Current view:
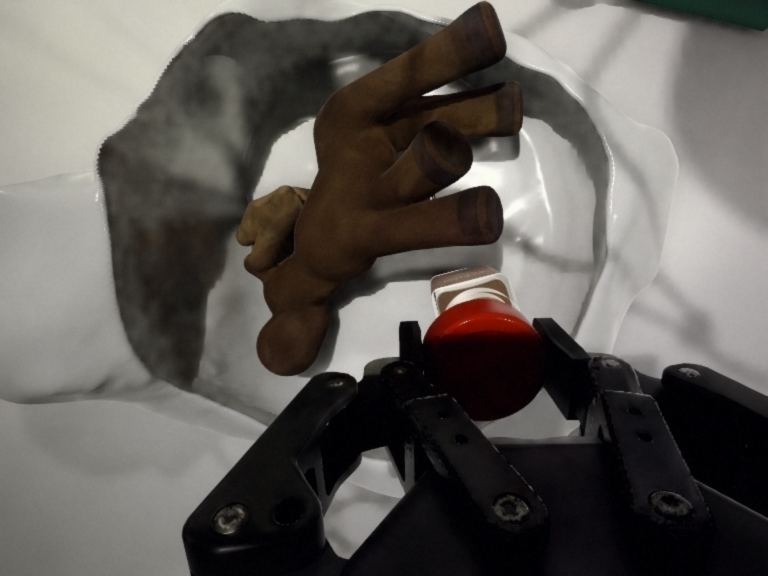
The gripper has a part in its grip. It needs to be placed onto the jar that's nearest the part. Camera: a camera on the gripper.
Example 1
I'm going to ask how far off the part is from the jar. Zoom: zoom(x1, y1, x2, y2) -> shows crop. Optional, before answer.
zoom(330, 240, 560, 470)
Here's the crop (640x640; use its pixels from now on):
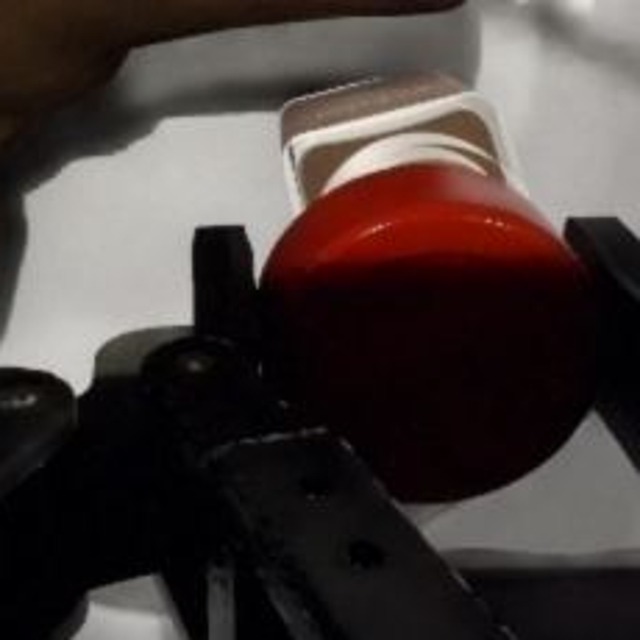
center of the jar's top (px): (429, 254)
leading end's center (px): (412, 311)
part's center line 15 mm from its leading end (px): (435, 364)
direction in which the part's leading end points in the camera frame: [0.02, -0.31, 0.95]
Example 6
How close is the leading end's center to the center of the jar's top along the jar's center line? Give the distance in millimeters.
Hard to tell from nearly end-on: probably 21 to 42 mm. A side view would help.
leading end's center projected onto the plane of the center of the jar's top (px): (388, 254)
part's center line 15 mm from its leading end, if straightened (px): (426, 343)
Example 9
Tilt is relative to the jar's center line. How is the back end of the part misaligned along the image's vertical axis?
Tilted down
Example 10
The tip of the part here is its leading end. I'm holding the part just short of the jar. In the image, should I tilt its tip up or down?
Down
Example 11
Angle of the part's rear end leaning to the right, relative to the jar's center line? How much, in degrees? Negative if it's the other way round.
5
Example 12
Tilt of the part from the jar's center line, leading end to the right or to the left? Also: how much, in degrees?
left, 5°
